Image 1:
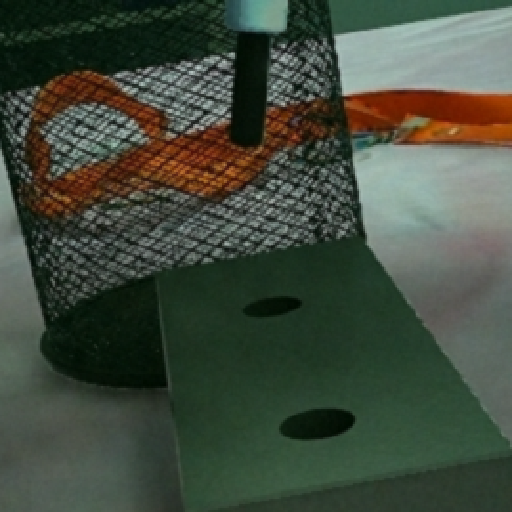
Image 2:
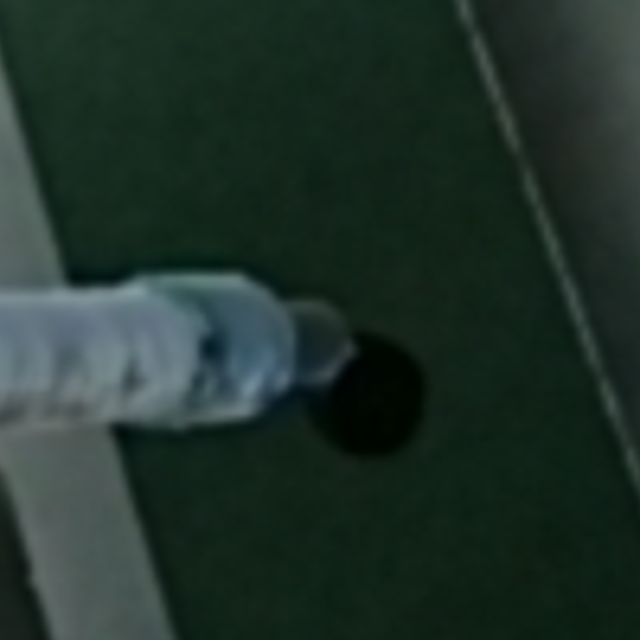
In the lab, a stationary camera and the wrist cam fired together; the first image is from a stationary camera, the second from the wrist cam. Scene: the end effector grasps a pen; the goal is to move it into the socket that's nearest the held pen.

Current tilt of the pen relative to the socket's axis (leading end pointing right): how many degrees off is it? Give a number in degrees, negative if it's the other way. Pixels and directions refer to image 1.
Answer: -13

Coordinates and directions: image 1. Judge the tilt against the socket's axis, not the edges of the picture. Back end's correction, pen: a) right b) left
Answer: b

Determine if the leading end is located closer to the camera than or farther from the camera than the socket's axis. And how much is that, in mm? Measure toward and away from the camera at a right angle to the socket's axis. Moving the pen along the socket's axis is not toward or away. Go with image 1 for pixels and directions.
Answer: closer, 2.5 mm

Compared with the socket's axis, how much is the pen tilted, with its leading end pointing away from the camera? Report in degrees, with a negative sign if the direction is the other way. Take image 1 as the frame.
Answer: -2

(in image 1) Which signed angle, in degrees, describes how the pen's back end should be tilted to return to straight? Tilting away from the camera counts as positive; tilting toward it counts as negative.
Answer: -2°

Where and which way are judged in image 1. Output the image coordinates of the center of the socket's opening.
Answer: [272, 306]

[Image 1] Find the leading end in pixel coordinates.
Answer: [245, 146]

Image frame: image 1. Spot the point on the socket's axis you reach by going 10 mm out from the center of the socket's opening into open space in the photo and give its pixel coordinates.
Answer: [263, 253]

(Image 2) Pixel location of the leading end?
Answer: [319, 340]

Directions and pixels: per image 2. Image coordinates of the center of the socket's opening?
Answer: [364, 394]

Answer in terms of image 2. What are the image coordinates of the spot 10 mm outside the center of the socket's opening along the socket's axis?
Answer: [351, 387]

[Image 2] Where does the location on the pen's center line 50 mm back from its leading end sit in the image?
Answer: [74, 357]

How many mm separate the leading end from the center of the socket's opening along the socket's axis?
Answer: 29.8 mm

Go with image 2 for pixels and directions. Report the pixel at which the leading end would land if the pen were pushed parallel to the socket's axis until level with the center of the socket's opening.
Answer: [358, 365]

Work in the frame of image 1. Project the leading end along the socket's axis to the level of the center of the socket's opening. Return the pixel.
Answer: [271, 311]
